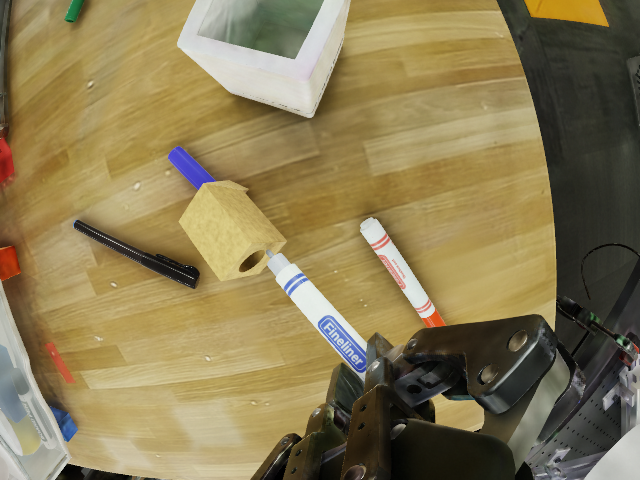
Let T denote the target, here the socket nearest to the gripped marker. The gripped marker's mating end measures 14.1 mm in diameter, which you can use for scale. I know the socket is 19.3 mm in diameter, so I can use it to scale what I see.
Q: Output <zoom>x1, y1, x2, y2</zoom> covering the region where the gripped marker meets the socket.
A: <zoom>210, 200, 360, 350</zoom>
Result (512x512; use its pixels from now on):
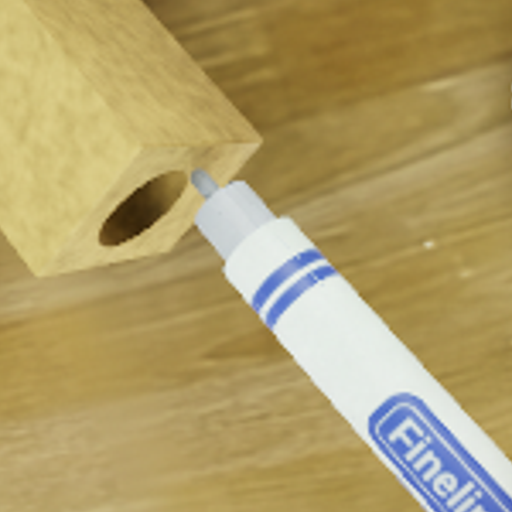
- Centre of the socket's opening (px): (143, 209)
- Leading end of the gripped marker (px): (193, 171)
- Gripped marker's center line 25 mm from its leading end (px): (284, 278)
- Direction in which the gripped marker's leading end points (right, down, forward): [-0.65, -0.68, 0.33]
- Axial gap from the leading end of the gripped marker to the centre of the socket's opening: 0.9 mm
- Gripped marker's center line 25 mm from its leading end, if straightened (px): (288, 280)
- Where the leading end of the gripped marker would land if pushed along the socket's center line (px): (190, 167)
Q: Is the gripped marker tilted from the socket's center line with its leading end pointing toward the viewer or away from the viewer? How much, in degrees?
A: 5 deg away
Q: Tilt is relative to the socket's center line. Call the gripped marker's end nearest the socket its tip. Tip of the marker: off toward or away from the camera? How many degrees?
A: Away, 5°
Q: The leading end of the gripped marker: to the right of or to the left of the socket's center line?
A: Right
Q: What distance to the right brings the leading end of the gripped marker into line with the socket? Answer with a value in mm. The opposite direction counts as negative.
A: -10.7
